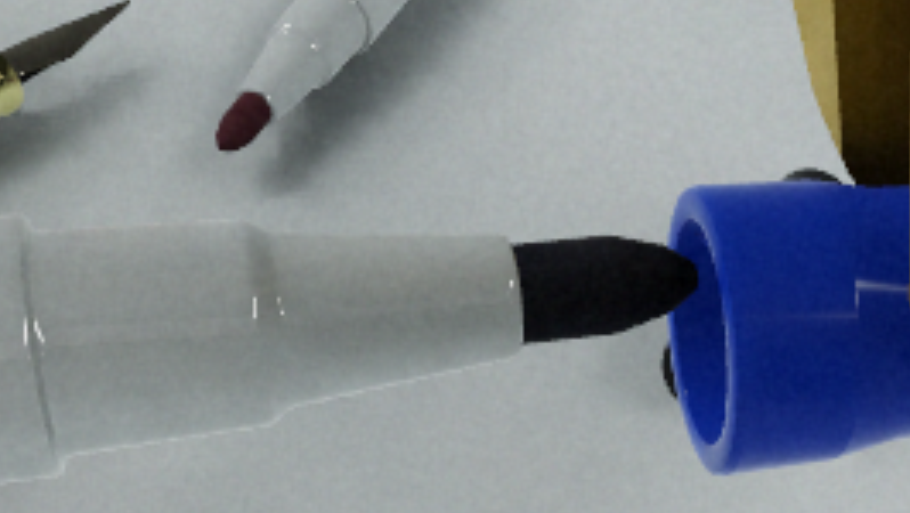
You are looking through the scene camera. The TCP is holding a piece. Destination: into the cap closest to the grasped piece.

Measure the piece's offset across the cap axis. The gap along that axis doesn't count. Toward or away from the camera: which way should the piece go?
Away from the camera

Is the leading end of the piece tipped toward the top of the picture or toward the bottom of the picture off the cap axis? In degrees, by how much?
0.7° up

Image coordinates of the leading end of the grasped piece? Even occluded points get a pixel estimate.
[696, 275]

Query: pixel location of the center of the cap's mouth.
[697, 332]

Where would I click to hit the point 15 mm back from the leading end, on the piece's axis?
[370, 310]

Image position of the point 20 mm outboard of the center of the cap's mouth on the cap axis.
[273, 374]

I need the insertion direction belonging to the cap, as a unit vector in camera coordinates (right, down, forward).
[0.97, -0.12, 0.21]

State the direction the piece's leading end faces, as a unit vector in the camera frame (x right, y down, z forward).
[0.97, -0.13, 0.20]

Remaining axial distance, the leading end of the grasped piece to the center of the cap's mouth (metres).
0.0005 m

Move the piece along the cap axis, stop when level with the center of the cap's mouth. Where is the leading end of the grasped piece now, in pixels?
[707, 274]

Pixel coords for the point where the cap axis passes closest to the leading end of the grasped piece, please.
[687, 333]

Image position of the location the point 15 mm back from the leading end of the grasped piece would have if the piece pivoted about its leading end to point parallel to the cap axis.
[370, 305]
